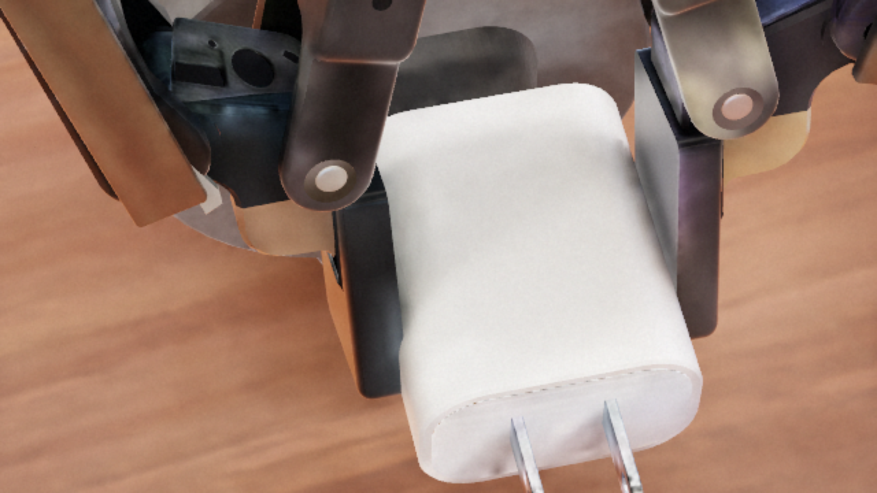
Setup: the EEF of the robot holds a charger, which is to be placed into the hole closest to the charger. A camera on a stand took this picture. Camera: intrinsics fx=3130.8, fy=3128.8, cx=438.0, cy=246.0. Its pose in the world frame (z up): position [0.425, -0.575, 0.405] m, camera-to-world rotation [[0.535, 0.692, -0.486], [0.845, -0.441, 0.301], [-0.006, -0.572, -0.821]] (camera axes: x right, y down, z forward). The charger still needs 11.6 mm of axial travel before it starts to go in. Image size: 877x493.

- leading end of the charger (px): (481, 144)
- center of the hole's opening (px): (395, 101)
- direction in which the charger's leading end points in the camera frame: [-0.22, -0.82, 0.53]
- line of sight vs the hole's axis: 53°
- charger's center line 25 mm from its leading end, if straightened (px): (525, 286)
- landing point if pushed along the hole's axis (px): (462, 81)
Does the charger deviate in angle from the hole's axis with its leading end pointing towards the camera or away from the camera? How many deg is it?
1° towards
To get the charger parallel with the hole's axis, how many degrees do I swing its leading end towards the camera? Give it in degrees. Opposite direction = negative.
-1
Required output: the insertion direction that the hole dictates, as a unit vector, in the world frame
[-0.95, 0.32, 0.00]
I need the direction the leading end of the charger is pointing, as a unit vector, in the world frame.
[-0.94, 0.34, 0.03]
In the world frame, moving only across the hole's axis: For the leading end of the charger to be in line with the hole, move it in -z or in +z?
-z
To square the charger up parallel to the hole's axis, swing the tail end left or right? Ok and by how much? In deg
1° right
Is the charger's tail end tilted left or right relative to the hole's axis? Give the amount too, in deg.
1° left
